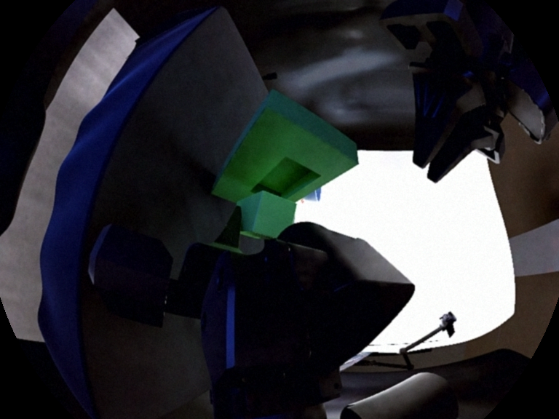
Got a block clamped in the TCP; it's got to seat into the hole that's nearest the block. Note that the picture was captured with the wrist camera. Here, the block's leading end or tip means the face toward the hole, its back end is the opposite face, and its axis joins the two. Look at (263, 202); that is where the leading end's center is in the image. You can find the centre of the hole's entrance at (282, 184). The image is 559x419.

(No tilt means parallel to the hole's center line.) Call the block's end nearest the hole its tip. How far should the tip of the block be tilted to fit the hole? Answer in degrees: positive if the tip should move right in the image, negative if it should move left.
-3.6°

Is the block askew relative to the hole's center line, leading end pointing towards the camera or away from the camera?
towards

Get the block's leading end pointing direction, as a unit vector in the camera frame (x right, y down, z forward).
[0.23, -0.95, 0.22]

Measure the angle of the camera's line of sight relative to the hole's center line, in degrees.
56.3°

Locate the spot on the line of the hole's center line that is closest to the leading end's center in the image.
(278, 205)

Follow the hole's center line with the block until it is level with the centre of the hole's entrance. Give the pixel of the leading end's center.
(267, 181)
